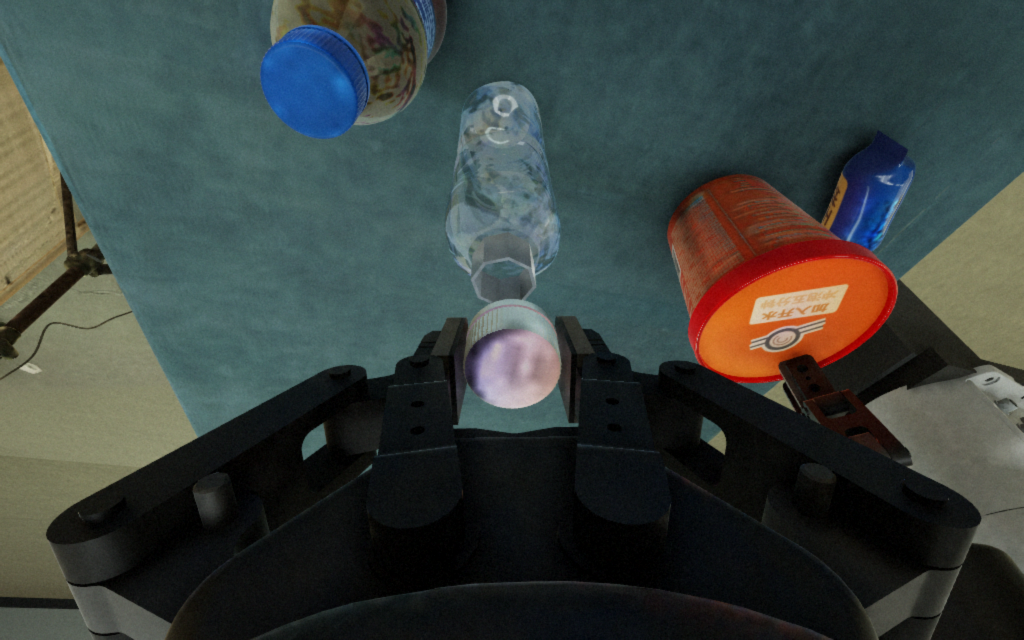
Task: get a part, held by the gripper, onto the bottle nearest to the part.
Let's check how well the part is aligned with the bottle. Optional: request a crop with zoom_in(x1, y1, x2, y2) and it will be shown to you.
zoom_in(390, 170, 640, 420)
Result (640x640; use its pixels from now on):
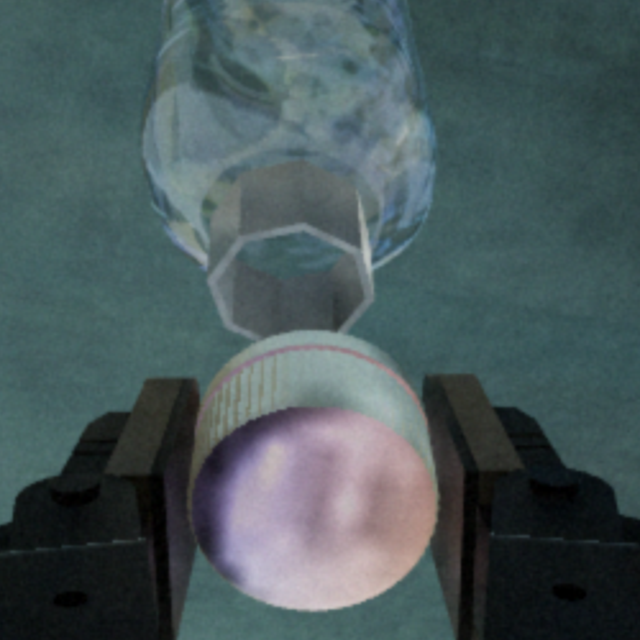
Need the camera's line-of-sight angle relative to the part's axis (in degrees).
30
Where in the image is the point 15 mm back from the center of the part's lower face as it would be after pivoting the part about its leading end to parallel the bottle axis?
(314, 519)
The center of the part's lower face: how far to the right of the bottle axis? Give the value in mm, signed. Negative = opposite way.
3
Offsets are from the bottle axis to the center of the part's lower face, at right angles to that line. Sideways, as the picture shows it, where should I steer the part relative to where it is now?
Further left
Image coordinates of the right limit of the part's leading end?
(427, 432)
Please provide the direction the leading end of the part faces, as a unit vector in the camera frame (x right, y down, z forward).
[-0.01, -0.46, 0.89]
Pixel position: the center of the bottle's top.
(291, 290)
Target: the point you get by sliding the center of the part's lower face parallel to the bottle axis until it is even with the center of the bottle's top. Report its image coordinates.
(307, 290)
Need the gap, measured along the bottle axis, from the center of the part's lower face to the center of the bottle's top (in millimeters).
31
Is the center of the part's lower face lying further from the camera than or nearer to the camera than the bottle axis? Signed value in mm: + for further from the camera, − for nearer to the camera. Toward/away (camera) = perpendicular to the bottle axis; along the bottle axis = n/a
0
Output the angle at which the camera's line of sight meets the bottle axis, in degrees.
41
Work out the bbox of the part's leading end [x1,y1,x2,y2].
[196, 330, 426, 528]
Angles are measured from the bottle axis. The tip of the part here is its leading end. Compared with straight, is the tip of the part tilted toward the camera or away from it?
The tip is tilted 18° away from the camera.
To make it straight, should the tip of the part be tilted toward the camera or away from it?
The tip should be tilted 18° toward the camera.
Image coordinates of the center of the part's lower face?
(311, 434)
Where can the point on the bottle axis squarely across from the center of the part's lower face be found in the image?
(293, 433)
